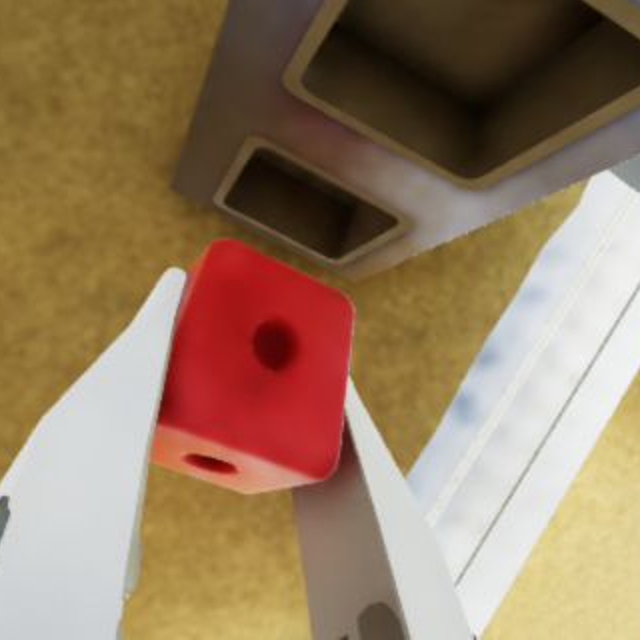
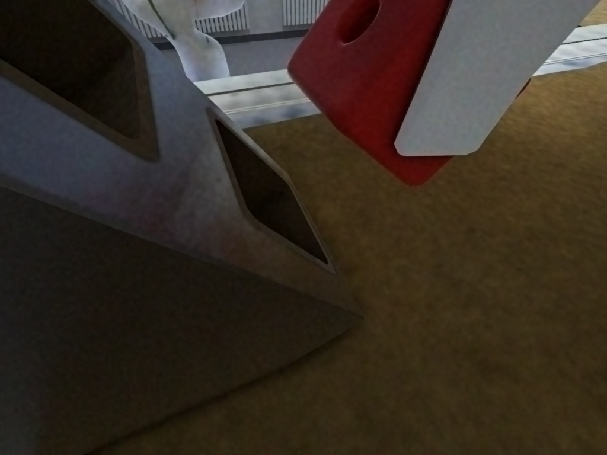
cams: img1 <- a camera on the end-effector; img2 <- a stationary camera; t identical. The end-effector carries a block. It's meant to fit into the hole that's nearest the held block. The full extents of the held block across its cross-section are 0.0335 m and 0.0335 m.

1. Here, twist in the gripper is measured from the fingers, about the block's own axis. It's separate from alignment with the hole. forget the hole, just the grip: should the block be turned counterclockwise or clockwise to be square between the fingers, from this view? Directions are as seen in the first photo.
clockwise

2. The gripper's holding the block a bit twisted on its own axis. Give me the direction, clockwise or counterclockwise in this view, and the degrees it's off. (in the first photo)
Counterclockwise, 3°

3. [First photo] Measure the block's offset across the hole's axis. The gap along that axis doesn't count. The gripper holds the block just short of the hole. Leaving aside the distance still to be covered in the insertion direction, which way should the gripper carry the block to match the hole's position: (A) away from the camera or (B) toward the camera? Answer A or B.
A

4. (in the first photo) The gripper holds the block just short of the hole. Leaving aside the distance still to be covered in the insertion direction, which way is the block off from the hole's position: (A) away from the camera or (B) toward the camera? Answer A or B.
B

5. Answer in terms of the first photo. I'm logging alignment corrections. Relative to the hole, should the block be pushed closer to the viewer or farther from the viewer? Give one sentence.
It should be pushed farther from the viewer.

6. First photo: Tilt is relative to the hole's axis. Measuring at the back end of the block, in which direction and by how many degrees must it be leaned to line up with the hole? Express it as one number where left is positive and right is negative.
+6°

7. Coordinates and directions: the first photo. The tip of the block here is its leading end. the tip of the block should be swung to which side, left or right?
right

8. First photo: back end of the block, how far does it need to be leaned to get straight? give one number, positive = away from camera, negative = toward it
+13°

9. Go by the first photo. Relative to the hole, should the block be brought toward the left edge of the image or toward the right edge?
It should be brought toward the right edge.

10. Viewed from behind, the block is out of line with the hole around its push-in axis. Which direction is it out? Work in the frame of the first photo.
Clockwise

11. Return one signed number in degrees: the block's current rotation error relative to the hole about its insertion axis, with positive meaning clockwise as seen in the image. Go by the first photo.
5
